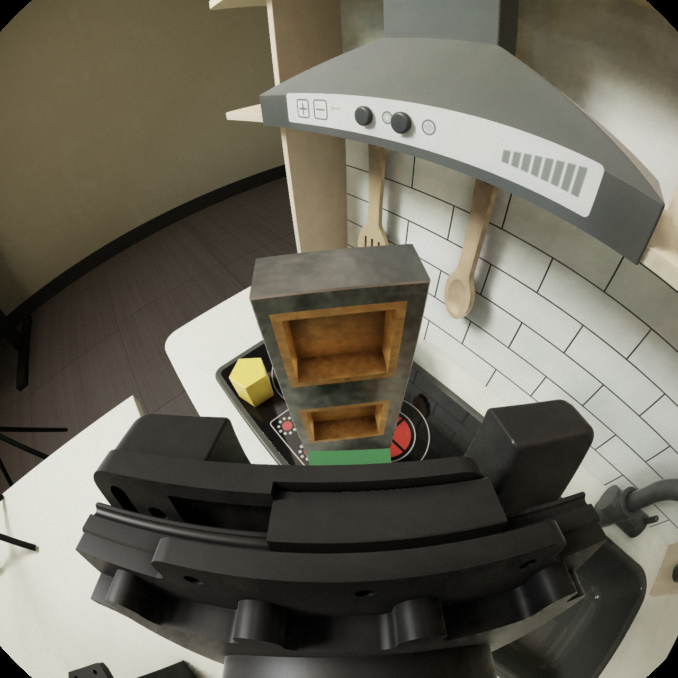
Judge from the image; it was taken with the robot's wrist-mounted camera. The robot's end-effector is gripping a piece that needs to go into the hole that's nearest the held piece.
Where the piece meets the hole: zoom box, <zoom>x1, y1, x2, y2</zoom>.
<zoom>290, 360, 430, 500</zoom>
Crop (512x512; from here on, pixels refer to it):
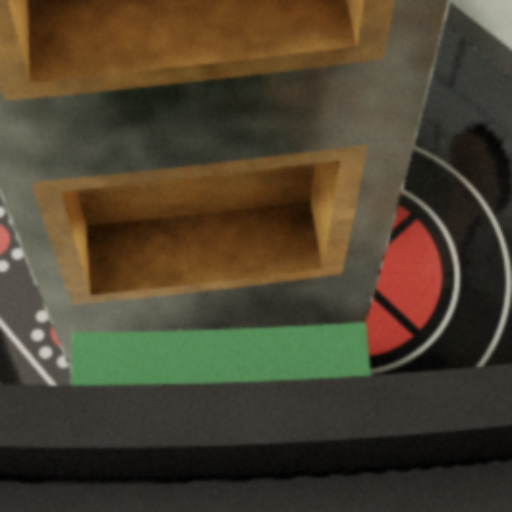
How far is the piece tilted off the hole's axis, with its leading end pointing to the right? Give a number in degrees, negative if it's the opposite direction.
4.7
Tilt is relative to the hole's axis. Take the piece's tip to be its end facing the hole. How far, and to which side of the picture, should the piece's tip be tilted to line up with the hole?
4.7° to the left
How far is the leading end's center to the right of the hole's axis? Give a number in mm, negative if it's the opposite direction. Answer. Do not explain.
-1
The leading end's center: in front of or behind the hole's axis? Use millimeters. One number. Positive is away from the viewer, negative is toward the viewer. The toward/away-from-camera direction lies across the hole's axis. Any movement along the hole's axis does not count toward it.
-3
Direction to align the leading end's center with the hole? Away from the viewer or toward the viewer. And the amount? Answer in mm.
away, 3 mm
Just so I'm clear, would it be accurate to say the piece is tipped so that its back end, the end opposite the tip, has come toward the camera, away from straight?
No
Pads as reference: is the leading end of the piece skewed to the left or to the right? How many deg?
Unclear from this view: somewhere between 8.0 degrees left and 22.0 degrees right. A closer look or another angle would help.
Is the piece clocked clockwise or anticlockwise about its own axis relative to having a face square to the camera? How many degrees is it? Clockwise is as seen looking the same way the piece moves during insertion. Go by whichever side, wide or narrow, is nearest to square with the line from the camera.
clockwise, 1.3 degrees
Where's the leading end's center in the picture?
(217, 368)
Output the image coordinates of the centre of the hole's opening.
(204, 235)
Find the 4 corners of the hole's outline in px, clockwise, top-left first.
(60, 191), (340, 160), (322, 268), (90, 295)
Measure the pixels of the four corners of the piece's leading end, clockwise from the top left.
(71, 332), (366, 321), (336, 393), (95, 401)
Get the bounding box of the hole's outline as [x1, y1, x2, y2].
[60, 160, 340, 295]
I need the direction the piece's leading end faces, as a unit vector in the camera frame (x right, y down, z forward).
[-0.02, -0.79, 0.61]
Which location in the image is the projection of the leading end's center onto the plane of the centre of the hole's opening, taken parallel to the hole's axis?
(199, 226)
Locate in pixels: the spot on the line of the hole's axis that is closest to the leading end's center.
(221, 374)
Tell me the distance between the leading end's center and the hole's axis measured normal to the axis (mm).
3 mm
